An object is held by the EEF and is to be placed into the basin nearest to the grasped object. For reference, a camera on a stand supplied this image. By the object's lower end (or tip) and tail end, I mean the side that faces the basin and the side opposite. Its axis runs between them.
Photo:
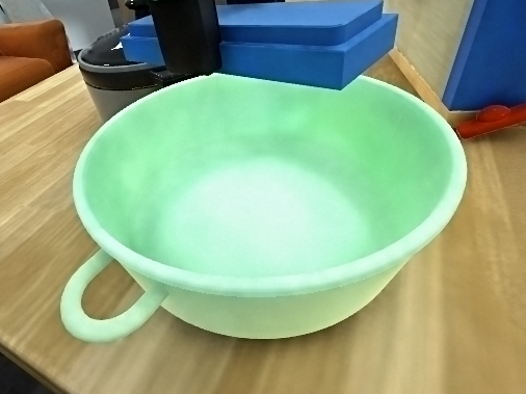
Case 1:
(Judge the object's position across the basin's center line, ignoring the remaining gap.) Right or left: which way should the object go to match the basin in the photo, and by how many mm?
Right, 3.2 mm

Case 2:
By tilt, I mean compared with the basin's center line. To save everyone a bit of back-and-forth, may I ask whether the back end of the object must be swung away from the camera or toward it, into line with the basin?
Toward

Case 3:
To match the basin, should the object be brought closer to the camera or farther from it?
Farther

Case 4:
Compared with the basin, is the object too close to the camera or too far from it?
Too close

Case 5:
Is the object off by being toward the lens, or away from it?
Toward the lens, 5.2 mm.

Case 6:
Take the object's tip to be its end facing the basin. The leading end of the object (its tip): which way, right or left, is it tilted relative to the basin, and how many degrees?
Right, 2°

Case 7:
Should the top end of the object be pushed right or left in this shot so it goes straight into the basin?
Right.
